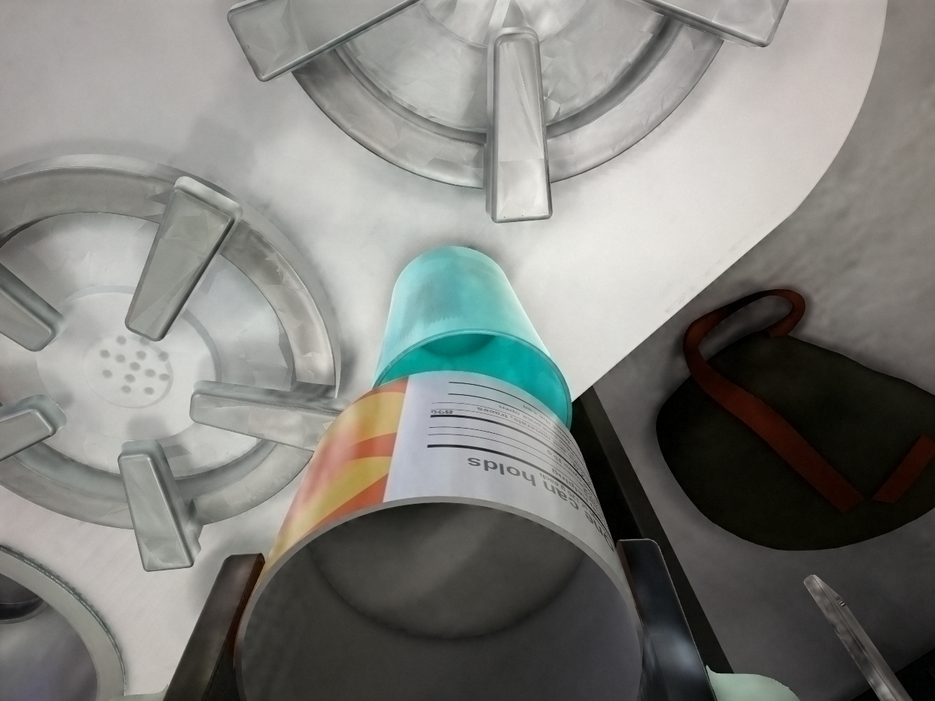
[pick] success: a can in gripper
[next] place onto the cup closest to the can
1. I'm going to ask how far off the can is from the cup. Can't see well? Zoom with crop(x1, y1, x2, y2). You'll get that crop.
crop(140, 131, 710, 701)
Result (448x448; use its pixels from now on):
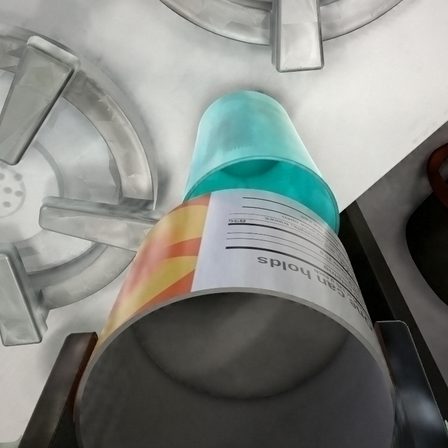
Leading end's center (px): (242, 291)
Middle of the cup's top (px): (259, 229)
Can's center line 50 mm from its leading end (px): (237, 413)
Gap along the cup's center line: 9.6 mm
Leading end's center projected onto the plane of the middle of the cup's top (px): (240, 270)
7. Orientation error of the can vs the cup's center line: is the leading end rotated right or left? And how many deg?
Right, 3°
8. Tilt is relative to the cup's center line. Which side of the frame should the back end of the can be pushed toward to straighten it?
Right
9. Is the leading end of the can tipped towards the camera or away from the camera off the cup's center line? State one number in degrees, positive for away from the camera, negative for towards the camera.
11
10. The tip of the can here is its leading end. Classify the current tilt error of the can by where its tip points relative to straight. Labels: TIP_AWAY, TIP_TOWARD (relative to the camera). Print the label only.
TIP_AWAY
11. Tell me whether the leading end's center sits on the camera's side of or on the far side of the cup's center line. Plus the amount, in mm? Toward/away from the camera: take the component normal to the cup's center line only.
Far side, 14.2 mm
